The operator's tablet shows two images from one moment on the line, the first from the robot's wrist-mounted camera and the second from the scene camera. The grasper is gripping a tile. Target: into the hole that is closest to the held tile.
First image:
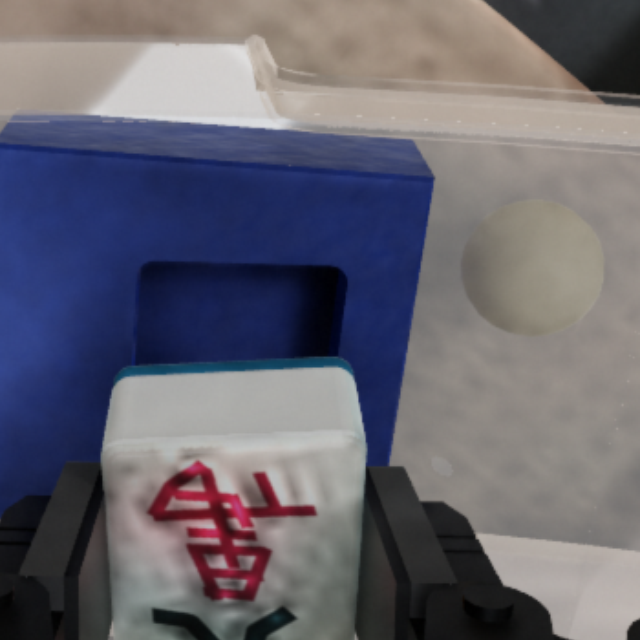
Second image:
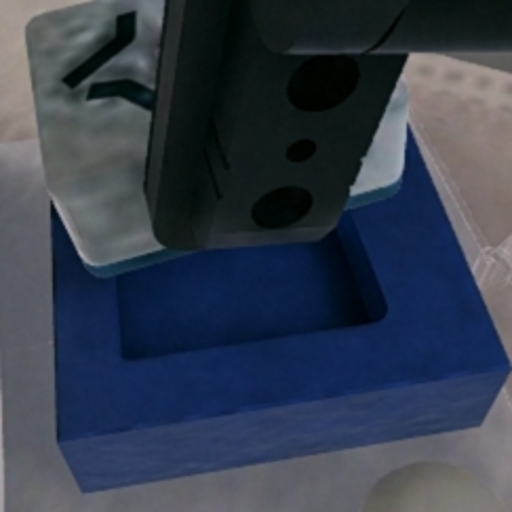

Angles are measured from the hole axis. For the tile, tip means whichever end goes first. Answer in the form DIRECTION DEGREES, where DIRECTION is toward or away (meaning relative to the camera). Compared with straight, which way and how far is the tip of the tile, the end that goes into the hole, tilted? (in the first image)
toward 6
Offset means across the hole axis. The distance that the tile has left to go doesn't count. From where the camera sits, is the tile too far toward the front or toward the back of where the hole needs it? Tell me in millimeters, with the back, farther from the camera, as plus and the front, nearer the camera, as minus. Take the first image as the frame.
+2 mm
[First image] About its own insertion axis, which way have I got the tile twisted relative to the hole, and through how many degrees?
Counterclockwise, through 5 degrees.
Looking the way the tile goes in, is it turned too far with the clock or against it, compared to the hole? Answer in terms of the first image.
Against it
